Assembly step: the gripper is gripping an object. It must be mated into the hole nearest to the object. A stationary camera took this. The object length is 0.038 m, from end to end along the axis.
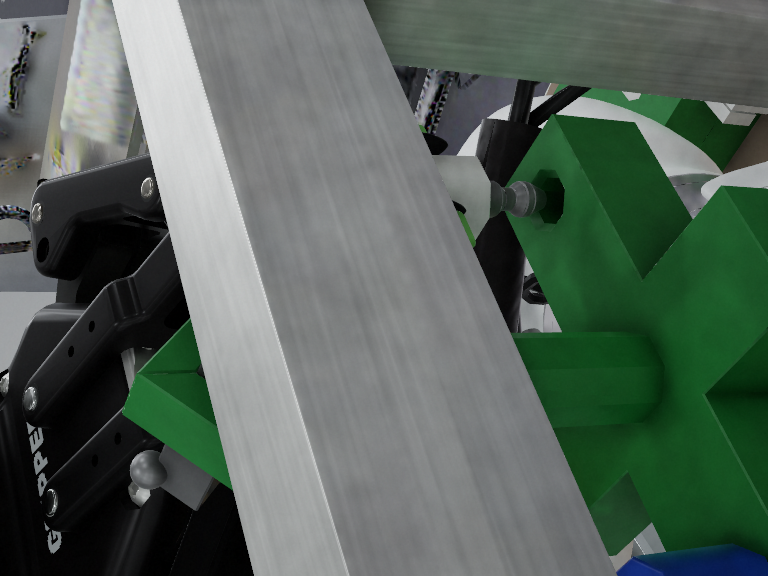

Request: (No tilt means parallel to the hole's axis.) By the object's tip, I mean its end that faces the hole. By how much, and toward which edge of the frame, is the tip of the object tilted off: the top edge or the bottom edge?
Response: 2.3° toward the top edge

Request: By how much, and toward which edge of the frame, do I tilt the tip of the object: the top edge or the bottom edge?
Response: 2.3° toward the bottom edge

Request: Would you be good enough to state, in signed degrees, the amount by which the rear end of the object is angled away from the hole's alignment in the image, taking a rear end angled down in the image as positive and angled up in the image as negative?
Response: +2.3°
